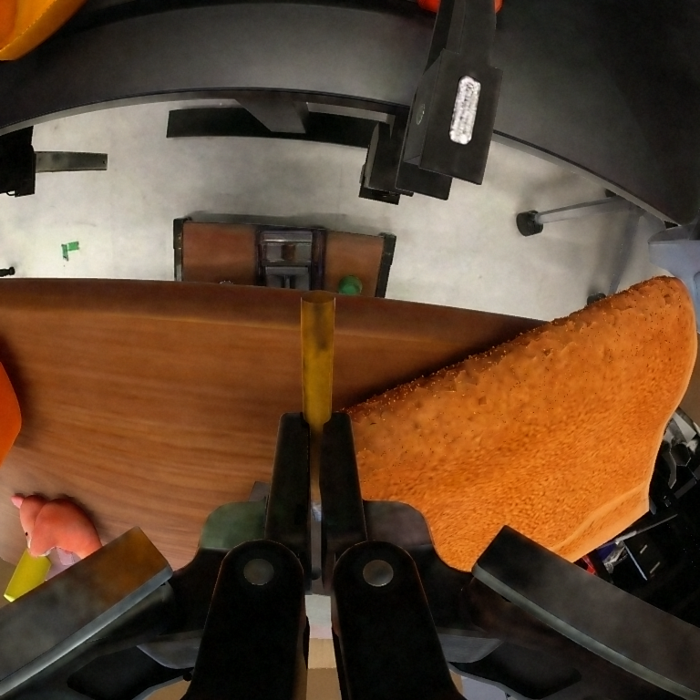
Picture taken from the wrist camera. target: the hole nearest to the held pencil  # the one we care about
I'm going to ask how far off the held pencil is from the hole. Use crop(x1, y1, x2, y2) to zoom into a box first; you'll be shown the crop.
crop(230, 450, 400, 620)
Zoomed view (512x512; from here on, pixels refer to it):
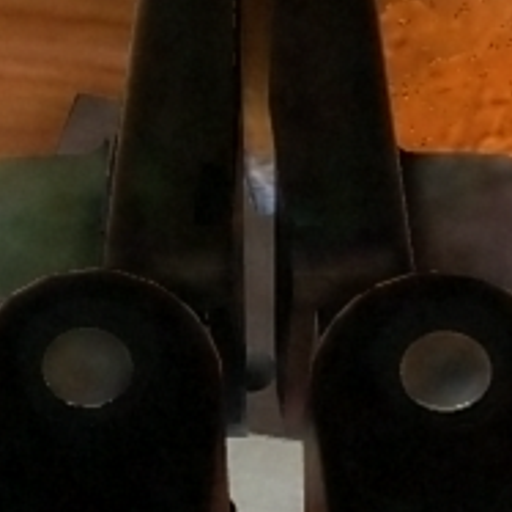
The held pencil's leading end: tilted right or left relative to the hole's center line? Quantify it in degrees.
4 degrees right
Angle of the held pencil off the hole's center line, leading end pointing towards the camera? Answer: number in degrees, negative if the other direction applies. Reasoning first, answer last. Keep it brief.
If it were straight, the held pencil would be seen about 36° from end-on
It's seen about 32° from end-on
Its rear end leans 36 - 32 = 4° towards the camera, so its leading end points away from the camera
Answer: -4
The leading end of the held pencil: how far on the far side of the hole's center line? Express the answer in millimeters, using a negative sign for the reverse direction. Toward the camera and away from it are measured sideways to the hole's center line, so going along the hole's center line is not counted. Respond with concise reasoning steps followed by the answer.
Leading end at (266, 200), hole at (248, 368)
Gap along the axis ≈ 33.2 mm
Pushed straight in, it lands at (250, 345)
Its miss has a component of 23.3 px away from the camera
Scale that way ≈ 6.71 px/mm
Offset = 23.3 / 6.71 = 3.5 mm
Answer: 3.5
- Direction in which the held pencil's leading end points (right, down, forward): [-0.05, 0.86, 0.51]
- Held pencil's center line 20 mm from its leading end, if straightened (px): (281, 74)
